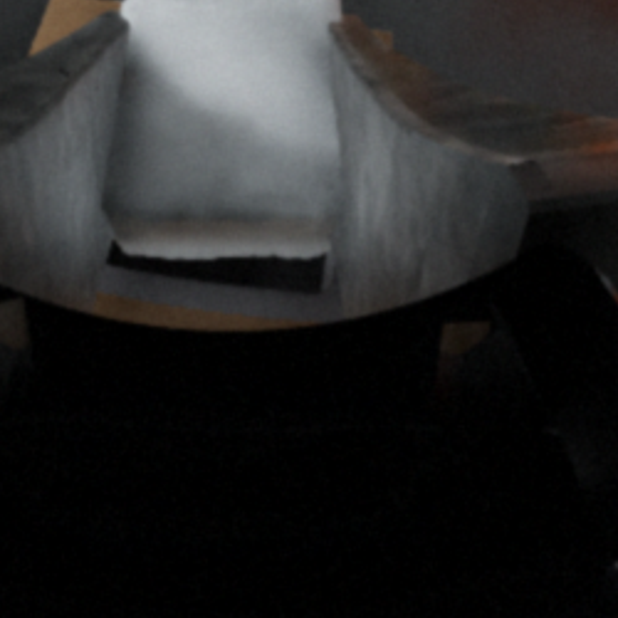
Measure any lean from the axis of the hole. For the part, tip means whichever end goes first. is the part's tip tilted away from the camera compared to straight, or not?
yes

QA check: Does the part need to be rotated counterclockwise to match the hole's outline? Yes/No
No

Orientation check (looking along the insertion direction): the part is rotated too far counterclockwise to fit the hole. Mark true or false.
True

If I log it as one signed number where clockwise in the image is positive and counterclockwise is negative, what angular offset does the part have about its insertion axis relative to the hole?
-8°

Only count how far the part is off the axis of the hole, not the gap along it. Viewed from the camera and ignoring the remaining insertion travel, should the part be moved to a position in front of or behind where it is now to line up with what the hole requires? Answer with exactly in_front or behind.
in_front
